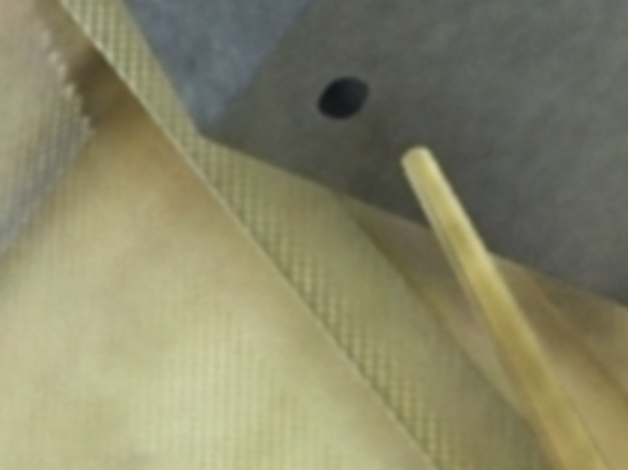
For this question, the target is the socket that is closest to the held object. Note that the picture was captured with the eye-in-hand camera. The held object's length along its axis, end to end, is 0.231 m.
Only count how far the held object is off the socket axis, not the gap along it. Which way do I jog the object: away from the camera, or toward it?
toward

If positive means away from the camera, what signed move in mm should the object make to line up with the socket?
-1.6 mm

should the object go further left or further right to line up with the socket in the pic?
further left

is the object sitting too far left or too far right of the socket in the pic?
too far right

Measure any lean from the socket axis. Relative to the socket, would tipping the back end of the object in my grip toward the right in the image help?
Yes

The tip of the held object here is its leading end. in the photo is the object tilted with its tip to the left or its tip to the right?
right
